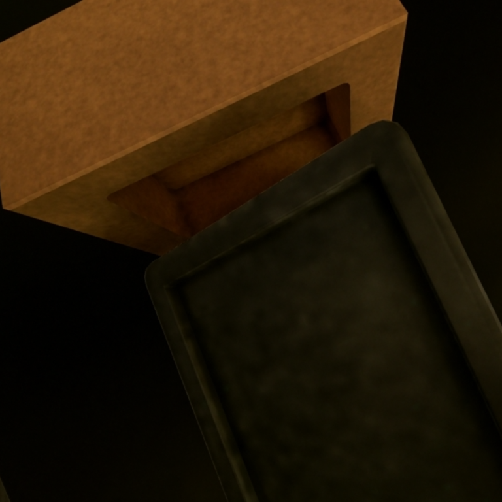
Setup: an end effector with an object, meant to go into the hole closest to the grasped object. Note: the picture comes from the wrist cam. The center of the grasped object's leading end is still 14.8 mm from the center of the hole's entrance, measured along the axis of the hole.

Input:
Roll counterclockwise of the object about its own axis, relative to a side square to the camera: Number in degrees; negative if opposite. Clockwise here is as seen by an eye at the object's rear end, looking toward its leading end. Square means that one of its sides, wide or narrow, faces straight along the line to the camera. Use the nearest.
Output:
26
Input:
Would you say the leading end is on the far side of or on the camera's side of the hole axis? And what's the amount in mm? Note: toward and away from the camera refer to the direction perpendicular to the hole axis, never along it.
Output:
camera's side, 9 mm
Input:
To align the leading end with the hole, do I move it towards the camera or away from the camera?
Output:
away
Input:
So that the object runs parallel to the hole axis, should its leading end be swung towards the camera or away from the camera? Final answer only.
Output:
away
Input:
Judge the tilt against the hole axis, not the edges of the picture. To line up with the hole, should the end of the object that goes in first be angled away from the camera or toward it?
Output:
away
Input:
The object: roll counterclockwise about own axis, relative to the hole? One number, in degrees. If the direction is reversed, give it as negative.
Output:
20
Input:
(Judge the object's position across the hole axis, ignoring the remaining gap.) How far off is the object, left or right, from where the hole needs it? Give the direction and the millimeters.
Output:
4 mm right
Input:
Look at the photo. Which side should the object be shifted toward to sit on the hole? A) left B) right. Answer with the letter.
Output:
A
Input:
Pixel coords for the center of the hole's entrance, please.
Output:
(250, 177)
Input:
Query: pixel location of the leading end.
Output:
(283, 212)
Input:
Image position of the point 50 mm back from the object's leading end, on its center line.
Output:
(394, 480)
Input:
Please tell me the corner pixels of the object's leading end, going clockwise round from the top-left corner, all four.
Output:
(135, 269), (388, 107), (415, 162), (238, 258)
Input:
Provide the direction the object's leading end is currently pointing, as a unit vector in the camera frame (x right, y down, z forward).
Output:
[-0.39, -0.91, 0.13]
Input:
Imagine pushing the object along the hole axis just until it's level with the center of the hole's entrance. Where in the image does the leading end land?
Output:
(257, 149)
